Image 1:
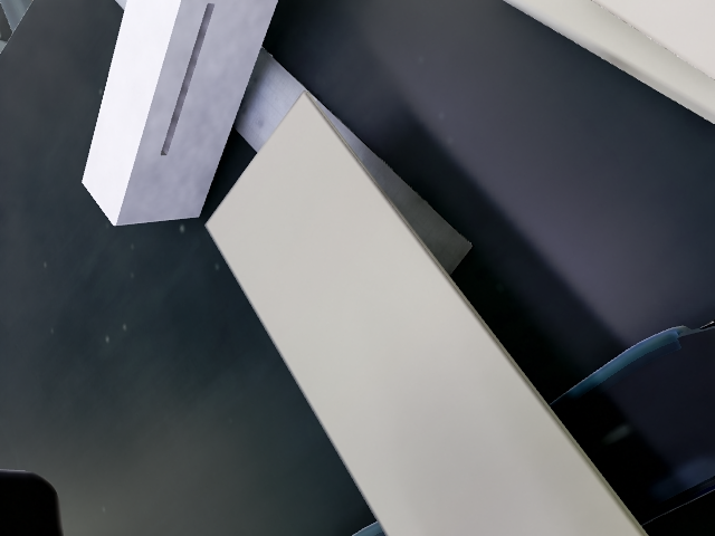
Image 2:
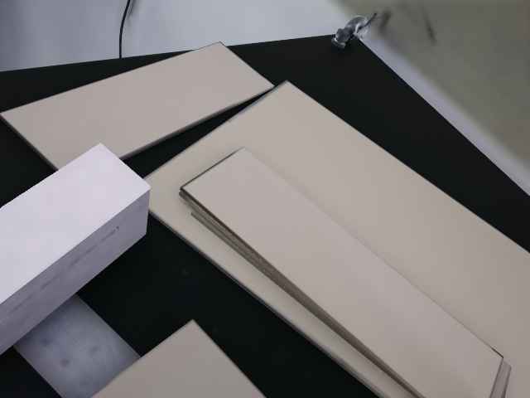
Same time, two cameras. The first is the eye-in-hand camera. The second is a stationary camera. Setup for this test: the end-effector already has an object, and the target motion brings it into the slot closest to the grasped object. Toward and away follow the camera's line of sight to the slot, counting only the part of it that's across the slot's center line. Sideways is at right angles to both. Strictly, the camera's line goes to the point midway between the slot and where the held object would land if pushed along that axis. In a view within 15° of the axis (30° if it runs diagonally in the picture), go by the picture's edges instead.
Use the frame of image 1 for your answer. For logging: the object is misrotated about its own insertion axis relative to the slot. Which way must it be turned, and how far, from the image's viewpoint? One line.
counterclockwise 13 degrees
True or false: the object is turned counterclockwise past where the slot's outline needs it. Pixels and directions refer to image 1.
False
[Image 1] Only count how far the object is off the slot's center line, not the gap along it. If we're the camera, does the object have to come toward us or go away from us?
toward us
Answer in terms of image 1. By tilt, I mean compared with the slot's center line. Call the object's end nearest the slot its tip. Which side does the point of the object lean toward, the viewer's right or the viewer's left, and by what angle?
The viewer's right, 7°
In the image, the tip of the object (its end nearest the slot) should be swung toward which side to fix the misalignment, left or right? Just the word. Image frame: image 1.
left
